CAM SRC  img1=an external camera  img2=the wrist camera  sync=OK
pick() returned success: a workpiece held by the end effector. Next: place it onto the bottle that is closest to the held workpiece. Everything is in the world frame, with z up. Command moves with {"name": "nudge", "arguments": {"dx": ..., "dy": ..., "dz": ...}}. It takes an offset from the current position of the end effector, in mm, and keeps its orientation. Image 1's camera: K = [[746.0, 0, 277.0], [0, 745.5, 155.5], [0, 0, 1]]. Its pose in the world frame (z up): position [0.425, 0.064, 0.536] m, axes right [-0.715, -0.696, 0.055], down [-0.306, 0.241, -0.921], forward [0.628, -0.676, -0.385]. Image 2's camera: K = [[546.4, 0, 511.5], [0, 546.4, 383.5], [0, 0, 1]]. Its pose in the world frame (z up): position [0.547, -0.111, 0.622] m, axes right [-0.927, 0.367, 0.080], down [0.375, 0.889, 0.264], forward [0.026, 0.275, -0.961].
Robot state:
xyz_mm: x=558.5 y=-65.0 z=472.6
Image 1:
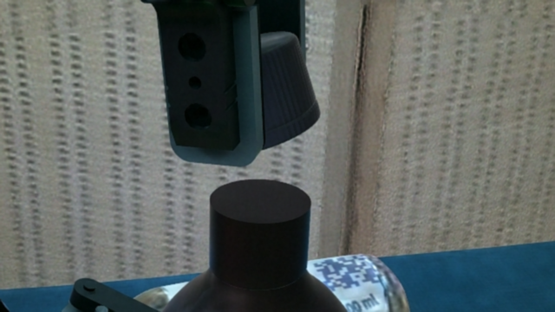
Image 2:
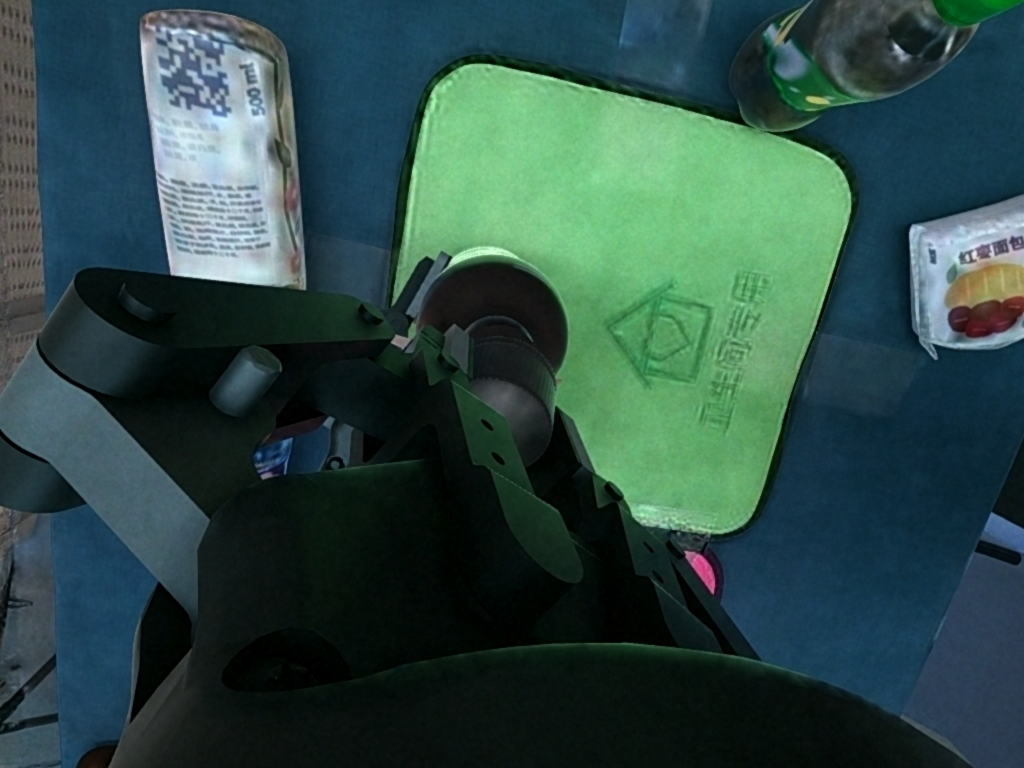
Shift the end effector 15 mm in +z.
{"name": "nudge", "arguments": {"dx": 0.0, "dy": 0.0, "dz": 15.0}}
